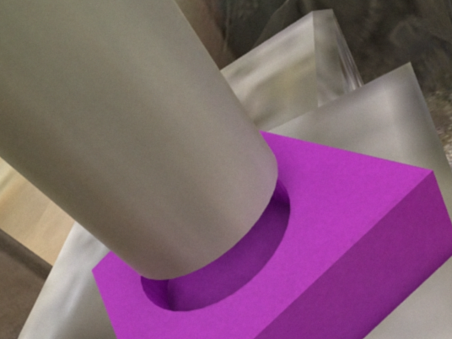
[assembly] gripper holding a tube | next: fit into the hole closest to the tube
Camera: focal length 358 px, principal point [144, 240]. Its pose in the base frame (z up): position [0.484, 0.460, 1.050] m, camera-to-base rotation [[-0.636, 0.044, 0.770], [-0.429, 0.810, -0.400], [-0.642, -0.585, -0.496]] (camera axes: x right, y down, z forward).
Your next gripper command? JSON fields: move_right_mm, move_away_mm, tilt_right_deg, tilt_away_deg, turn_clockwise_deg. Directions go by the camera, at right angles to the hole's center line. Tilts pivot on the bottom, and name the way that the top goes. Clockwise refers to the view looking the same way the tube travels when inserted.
{"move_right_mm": -2.8, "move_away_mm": -1.0, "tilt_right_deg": 0, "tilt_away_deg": 0, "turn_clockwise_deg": 0}
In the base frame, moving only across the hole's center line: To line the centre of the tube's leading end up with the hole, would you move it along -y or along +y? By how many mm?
3 mm +y
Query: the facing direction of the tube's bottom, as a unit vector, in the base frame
[0.00, 0.01, -1.00]
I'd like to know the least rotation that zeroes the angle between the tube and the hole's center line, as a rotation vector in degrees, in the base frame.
[-1, 0, 0]
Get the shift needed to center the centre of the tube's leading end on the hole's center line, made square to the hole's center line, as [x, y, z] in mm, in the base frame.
[0.9, 2.9, 0.0]
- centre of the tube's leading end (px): [193, 205]
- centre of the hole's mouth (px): [205, 234]
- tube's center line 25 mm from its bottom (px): [129, 134]
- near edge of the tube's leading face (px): [233, 246]
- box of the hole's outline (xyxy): [140, 170, 290, 311]
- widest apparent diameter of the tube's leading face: 181 px
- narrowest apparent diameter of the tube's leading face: 94 px
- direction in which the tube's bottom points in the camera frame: [0.64, 0.59, 0.49]
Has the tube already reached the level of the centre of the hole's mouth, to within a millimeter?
no
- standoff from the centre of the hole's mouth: 9 mm
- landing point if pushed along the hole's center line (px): [212, 226]
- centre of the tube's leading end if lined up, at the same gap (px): [186, 214]
